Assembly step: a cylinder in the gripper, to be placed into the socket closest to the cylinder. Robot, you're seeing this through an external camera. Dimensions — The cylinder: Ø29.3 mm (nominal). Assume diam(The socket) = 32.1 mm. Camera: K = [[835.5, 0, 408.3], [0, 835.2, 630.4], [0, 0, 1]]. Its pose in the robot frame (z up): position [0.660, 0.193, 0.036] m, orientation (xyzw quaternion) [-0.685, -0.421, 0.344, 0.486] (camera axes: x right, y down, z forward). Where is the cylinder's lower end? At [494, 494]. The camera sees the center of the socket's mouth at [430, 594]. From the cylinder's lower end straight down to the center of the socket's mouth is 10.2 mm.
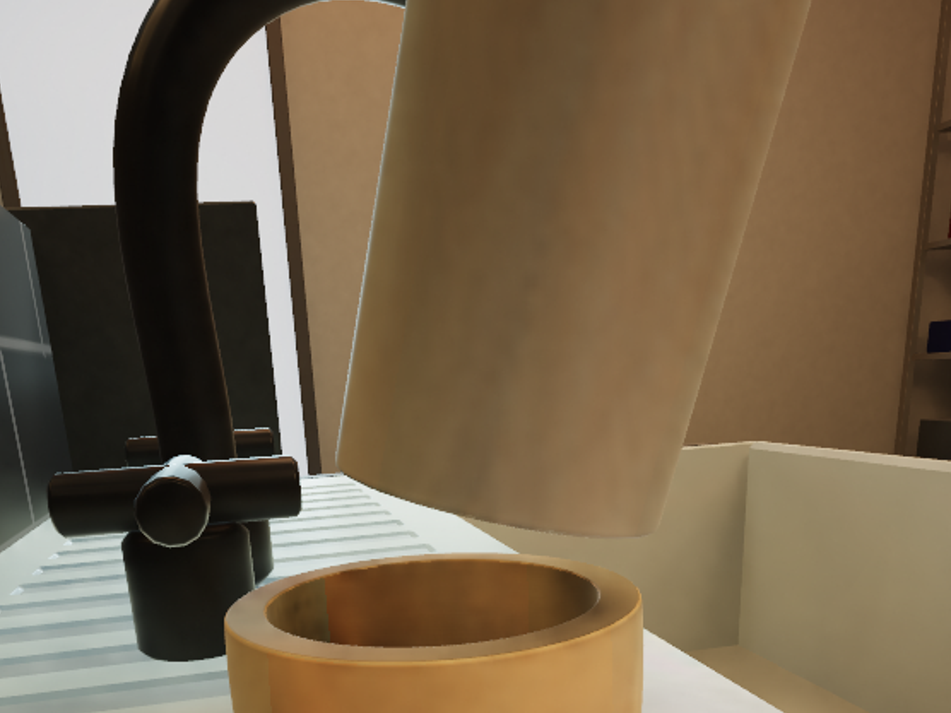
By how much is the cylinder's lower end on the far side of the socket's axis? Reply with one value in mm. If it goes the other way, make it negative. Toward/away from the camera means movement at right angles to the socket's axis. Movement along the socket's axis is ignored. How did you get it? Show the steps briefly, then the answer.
Bottom at [494, 494], socket at [430, 594]
Gap along the axis ≈ 10.2 mm
Pushed straight in, it lands at [497, 602]
Its miss has a component of 11.3 px nearer to the camera
Scale that way ≈ 2.67 px/mm
Offset = 11.3 / 2.67 = 4.2 mm
Final answer: -4.2
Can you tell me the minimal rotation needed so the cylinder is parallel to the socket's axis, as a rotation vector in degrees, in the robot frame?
[12, -8, 0]
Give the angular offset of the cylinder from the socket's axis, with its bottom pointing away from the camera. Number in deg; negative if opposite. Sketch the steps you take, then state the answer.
If it were straight, the cylinder would be seen about 82° from end-on
It's seen about 81° from end-on
Its upper end leans 82 - 81 = 1° nearer to the camera, so its bottom points further from the camera
Final answer: 1
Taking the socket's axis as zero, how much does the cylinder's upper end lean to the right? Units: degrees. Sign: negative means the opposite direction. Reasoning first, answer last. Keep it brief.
Bottom at [494, 494]
30 mm back along its center line: [576, 121]
If it were straight, that would be at [482, 119]
The difference has a component of 93.8 px to the right
At about 12.71 px/mm, that's 93.8 / 12.71 = 7.4 mm
Its upper end leans asin(7.4 / 30) = 14° that way, so its bottom points to the left
Final answer: 14
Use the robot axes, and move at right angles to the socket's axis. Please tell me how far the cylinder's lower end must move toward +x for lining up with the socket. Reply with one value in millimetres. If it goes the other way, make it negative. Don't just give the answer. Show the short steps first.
Move to the right ≈ -6.4 mm, along [0.46, 0.89, 0.00]
Move further from the camera ≈ 4.2 mm, along [-0.89, 0.46, 0.00]
x: -6.4 × 0.46 + 4.2 × -0.89 = -6.7 mm
Final answer: -6.7
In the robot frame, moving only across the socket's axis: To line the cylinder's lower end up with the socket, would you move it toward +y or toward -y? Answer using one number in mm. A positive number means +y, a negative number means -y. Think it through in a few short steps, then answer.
Move to the right ≈ -6.4 mm, along [0.46, 0.89, 0.00]
Move further from the camera ≈ 4.2 mm, along [-0.89, 0.46, 0.00]
y: -6.4 × 0.89 + 4.2 × 0.46 = -3.8 mm
Final answer: -3.8
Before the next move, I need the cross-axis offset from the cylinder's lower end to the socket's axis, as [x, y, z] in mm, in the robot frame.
[-6.7, -3.8, 0.0]
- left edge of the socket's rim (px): [268, 602]
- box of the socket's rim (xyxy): [265, 558, 597, 645]
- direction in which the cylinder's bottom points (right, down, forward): [-0.18, 0.93, 0.32]
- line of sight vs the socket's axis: 75°
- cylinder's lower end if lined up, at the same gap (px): [424, 492]
